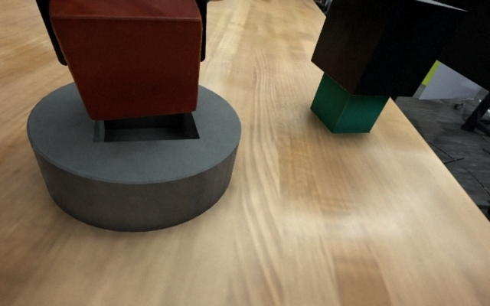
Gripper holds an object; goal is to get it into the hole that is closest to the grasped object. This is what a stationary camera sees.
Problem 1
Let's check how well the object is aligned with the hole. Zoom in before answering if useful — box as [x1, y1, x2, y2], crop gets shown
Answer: [30, 0, 270, 240]
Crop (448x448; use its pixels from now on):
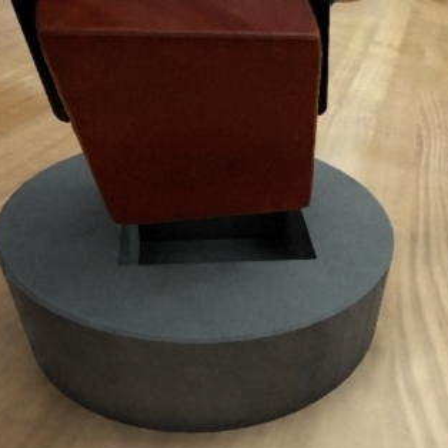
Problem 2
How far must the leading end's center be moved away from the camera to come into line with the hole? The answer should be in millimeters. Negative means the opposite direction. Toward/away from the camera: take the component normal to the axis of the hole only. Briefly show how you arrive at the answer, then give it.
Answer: Leading end at [207, 154], hole at [218, 211]
Gap along the axis ≈ 16.4 mm
Pushed straight in, it lands at [209, 203]
Its miss has a component of 7.7 px away from the camera
Scale that way ≈ 1.73 px/mm
Offset = 7.7 / 1.73 = 4.5 mm
So: -4.5
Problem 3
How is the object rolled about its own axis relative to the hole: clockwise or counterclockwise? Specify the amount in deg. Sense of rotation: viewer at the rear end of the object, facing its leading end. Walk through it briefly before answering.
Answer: Across its leading end, its midline runs from [111, 159] to [293, 149]
Matched to the hole, that would run from [111, 157] to [294, 152]
So it's rolled about 3° counterclockwise
So: counterclockwise, 3°
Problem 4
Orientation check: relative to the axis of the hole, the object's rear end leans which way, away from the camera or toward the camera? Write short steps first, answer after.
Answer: If it were straight, the object would be seen about 64° from end-on
It's seen about 48° from end-on
Its rear end leans 64 - 48 = 16° toward the camera, so its leading end points away from the camera
So: toward
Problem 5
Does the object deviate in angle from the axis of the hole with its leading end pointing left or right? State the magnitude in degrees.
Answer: right, 4°
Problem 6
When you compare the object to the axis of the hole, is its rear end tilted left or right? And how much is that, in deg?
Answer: left, 4°
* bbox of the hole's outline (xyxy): [115, 169, 317, 266]
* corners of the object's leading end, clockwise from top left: [110, 101], [279, 98], [311, 210], [112, 229]
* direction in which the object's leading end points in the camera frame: [-0.20, 0.56, 0.80]
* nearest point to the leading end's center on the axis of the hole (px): [216, 161]
